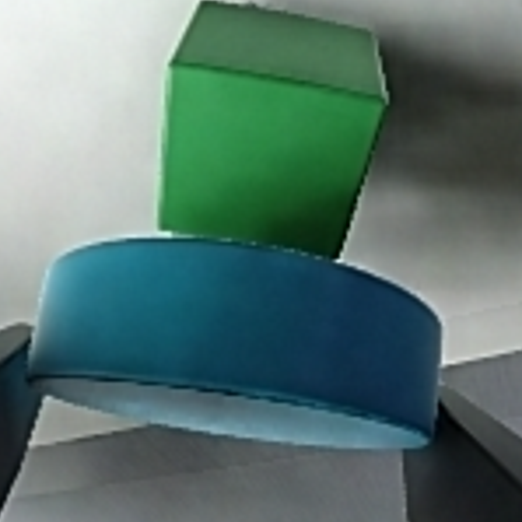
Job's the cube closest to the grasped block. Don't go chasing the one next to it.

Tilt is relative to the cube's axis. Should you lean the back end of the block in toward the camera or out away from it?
toward

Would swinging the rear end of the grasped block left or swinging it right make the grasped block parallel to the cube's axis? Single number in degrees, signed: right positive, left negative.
0.4

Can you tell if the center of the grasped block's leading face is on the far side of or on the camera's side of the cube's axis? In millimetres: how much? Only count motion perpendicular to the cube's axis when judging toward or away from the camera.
far side, 14.0 mm

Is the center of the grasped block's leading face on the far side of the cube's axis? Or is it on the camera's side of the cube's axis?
far side

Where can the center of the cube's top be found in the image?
(261, 171)

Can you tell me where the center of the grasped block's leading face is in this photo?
(243, 311)

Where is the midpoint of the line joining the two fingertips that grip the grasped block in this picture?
(240, 375)

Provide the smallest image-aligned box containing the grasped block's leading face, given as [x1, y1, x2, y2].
[48, 233, 443, 358]

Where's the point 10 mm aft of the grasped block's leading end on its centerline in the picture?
(232, 387)

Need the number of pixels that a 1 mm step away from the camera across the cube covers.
6.4

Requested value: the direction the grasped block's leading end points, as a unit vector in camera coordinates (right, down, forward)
[0.14, -0.98, 0.16]

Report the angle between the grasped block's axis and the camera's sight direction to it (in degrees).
74.9°

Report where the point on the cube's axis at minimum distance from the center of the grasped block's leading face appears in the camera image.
(253, 228)
